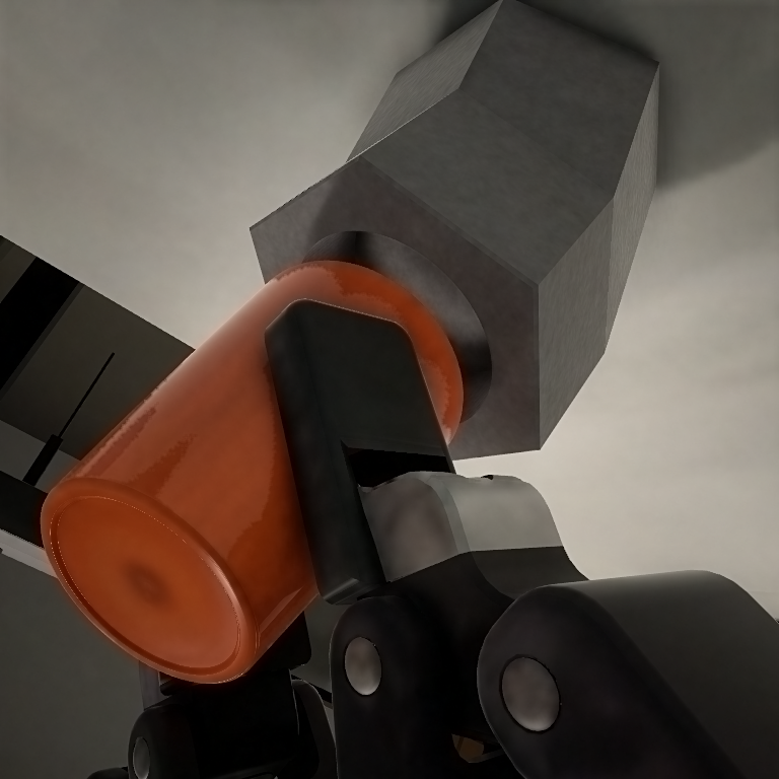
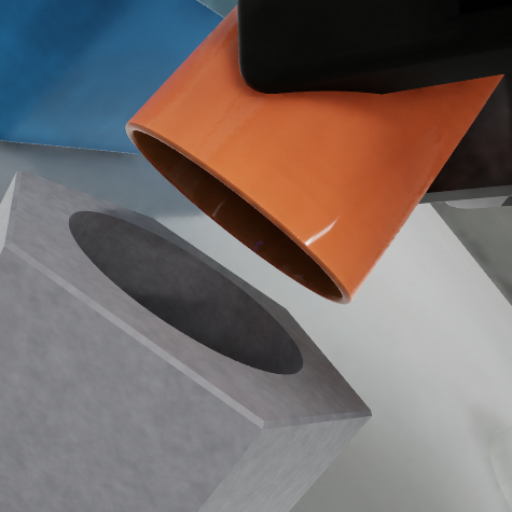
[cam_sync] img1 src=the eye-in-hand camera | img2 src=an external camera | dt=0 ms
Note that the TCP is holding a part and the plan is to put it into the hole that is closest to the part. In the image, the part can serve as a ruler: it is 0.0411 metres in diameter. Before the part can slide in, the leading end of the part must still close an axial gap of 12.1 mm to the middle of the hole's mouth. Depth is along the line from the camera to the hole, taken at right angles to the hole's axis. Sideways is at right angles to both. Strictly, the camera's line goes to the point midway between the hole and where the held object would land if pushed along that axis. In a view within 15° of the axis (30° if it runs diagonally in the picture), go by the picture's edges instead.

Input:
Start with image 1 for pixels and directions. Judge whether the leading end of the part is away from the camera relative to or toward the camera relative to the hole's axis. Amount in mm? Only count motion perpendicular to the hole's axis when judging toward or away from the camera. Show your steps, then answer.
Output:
Image 1: leading end at [349, 374], hole at [388, 337]
Image 2: leading end at [233, 219], hole at [189, 285]
Let g be the gap along the axis, d the offset away from image 1's camera, and s the offset downward in image 1
s ≈ 0.0 mm
In image 1 it looks 9.2 mm out along the axis: 0.77 g + 0.64 d = 9.2
In image 2 it looks 11.7 mm out along the axis: 0.97 g - 0.24 d - 0.07 s = 11.7
Solving: g = 12.0 mm, d = -0.1 mm
=> toward, 0.1 mm
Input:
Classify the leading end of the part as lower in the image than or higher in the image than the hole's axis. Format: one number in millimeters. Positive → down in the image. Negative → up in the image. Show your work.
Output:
Leading end at [349, 374], hole at [388, 337]
Gap along the axis ≈ 12.1 mm
Pushed straight in, it lands at [388, 336]
Its miss has a component of 0.2 px up in the image
Scale that way ≈ 5.54 px/mm
Offset = 0.2 / 5.54 = 0.0 mm
=> 0.0
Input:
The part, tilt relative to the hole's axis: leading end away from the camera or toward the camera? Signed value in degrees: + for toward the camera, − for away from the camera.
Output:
-14
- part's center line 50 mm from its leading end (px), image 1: [156, 573]
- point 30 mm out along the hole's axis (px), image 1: [282, 440]
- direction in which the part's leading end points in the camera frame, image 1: [0.41, -0.48, 0.78]
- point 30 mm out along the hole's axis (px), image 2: [306, 109]
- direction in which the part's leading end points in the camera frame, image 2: [-0.62, 0.78, 0.09]
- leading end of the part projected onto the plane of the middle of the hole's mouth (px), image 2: [189, 285]
